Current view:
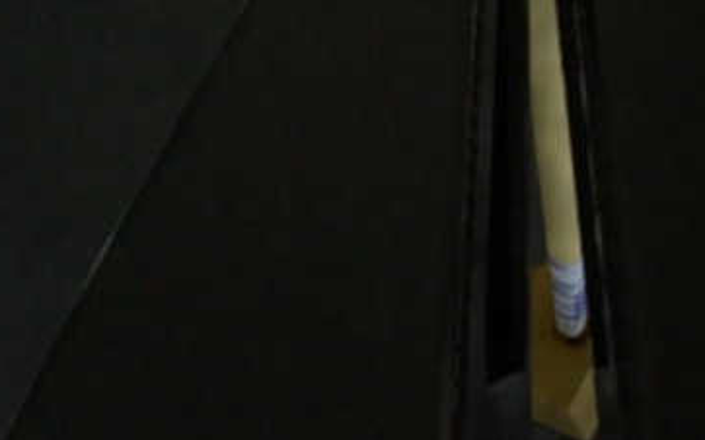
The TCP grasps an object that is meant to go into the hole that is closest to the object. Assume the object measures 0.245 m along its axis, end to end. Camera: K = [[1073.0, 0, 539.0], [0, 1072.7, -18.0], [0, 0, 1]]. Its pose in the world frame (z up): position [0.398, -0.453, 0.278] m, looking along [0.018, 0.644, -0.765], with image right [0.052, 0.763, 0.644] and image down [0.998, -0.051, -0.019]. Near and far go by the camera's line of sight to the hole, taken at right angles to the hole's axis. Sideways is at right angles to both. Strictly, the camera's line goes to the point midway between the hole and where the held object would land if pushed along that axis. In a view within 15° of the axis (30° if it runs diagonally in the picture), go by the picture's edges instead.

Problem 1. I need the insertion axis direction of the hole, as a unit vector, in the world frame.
[0.55, 0.62, -0.56]
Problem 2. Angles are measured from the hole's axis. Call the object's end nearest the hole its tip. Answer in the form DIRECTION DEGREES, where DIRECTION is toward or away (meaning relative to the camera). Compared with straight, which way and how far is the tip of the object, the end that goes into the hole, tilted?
away 6
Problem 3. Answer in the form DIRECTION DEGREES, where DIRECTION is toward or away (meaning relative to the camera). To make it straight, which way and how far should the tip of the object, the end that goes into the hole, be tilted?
toward 6
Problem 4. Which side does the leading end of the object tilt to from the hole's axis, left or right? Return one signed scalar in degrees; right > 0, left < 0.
-4
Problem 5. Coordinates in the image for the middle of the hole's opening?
[572, 326]
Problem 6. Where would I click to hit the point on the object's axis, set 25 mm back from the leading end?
[569, 300]
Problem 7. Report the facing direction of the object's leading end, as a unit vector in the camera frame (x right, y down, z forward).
[0.04, 0.48, 0.88]
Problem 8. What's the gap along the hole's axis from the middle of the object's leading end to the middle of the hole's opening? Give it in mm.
2.6 mm
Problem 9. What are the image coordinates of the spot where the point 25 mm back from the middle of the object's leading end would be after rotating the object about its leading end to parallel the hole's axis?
[558, 293]
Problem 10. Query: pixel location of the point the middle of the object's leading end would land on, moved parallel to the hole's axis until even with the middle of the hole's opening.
[572, 325]
